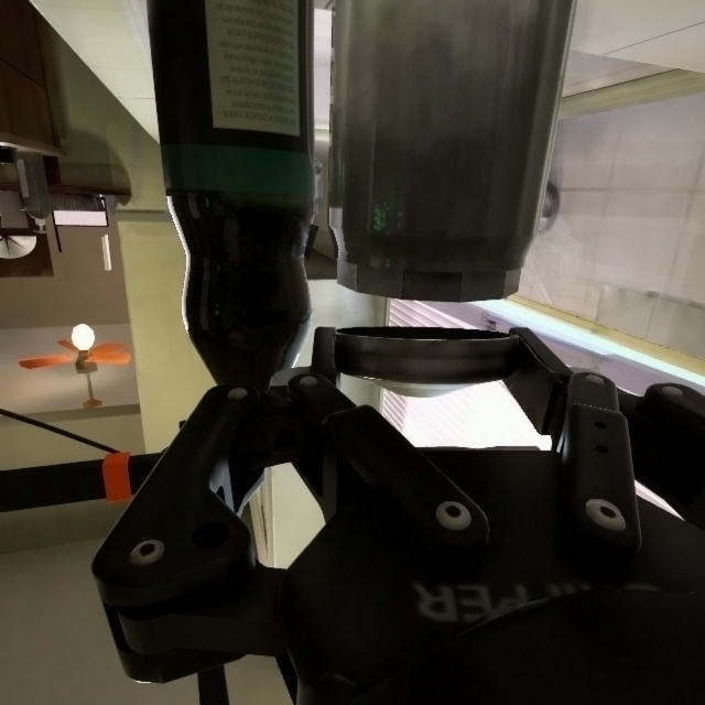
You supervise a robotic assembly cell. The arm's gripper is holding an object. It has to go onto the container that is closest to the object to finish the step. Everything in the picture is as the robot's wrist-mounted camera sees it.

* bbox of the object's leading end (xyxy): [329, 326, 519, 340]
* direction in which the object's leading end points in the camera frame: [0.02, -0.99, -0.12]
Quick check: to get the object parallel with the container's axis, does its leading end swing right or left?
right
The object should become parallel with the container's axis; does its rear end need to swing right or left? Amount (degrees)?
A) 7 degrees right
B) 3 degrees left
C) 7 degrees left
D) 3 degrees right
B
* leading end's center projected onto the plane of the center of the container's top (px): [425, 283]
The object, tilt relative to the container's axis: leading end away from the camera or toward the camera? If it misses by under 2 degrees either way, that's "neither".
away
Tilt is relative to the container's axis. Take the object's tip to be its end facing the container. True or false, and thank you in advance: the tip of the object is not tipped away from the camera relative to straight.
False
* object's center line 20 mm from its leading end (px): [419, 385]
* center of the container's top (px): [424, 284]
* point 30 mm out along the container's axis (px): [417, 364]
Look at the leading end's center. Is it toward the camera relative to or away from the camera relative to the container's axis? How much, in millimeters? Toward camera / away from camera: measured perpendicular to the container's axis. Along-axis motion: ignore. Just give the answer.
away, 2.5 mm
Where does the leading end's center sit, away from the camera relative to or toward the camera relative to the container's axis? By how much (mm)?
away, 2.5 mm
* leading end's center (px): [421, 332]
